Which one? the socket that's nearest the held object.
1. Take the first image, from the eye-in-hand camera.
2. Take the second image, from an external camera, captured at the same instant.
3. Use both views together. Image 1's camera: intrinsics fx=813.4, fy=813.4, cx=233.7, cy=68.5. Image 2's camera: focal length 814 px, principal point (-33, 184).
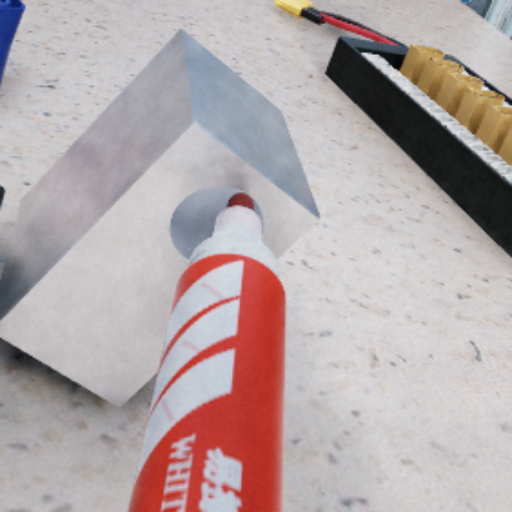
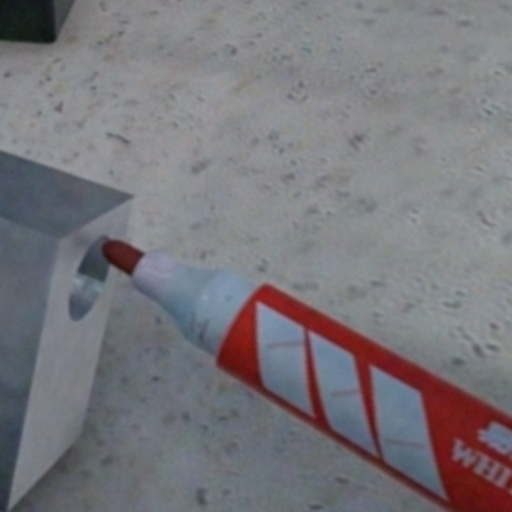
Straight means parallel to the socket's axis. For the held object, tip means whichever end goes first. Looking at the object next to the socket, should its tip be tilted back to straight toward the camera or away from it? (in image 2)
Its tip should be tilted back toward the camera.
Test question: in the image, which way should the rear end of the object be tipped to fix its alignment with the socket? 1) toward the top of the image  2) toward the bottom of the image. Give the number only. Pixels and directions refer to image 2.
1
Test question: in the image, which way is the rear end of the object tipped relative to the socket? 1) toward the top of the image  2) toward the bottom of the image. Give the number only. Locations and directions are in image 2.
2
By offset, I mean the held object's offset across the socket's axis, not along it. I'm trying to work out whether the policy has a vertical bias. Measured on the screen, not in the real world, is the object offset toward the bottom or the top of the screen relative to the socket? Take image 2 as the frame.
Top
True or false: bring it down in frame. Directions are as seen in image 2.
True
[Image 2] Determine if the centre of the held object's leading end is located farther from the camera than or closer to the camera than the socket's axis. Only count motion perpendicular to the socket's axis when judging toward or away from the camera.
closer
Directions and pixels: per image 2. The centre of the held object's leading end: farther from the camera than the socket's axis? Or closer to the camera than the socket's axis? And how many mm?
5 mm closer
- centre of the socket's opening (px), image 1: (217, 227)
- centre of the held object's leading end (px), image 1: (241, 197)
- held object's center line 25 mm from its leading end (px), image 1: (231, 292)
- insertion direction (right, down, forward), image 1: [-0.11, -0.39, 0.92]
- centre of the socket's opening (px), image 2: (91, 278)
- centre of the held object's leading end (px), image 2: (103, 244)
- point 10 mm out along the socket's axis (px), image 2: (143, 299)
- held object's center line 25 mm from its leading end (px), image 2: (234, 321)
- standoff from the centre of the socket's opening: 1 mm
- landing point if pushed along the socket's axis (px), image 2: (95, 241)
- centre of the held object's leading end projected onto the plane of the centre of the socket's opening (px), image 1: (240, 192)
